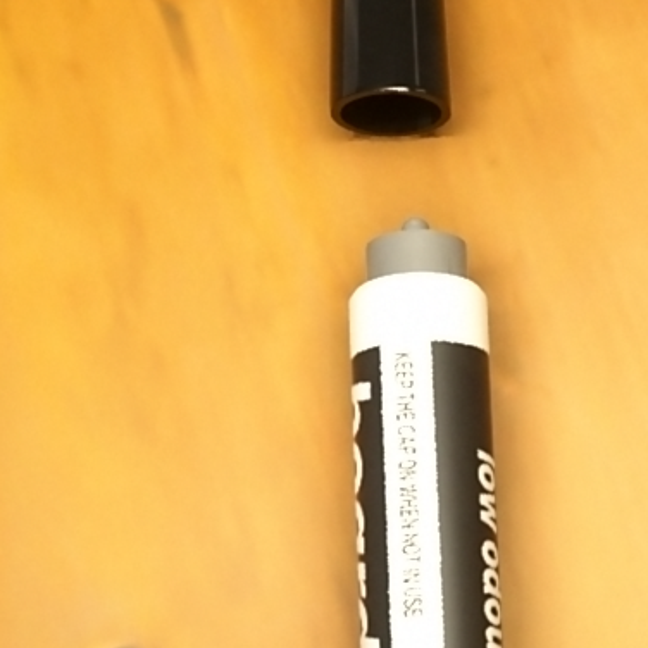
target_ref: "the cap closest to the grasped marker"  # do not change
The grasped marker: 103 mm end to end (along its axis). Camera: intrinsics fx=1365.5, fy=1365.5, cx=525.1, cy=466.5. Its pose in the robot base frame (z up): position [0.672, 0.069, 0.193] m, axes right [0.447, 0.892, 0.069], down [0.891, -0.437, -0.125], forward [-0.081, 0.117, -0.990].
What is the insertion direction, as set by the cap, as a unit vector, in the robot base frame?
[-0.91, 0.41, 0.00]
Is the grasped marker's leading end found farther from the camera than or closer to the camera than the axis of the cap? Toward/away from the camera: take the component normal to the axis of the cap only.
Closer
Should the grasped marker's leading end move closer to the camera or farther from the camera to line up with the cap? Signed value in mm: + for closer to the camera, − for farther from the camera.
-7.4
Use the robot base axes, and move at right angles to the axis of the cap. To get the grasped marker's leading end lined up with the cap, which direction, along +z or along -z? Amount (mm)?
7.4 mm -z
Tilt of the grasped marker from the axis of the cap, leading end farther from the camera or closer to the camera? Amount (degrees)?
4 degrees farther
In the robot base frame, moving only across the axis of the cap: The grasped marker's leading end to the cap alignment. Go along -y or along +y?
-y
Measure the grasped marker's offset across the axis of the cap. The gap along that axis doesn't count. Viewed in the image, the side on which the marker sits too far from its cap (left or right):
Right
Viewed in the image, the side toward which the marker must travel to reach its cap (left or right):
Left
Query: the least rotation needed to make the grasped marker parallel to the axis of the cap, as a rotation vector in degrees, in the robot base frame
[2, 4, -1]
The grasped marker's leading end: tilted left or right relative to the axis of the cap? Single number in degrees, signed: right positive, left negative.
0
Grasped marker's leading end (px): [415, 217]
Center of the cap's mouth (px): [391, 114]
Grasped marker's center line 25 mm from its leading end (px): [422, 400]
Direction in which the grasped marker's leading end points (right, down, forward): [-0.05, -0.98, 0.20]
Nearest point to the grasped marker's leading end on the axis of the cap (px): [394, 234]
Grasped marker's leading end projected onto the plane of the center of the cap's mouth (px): [411, 92]
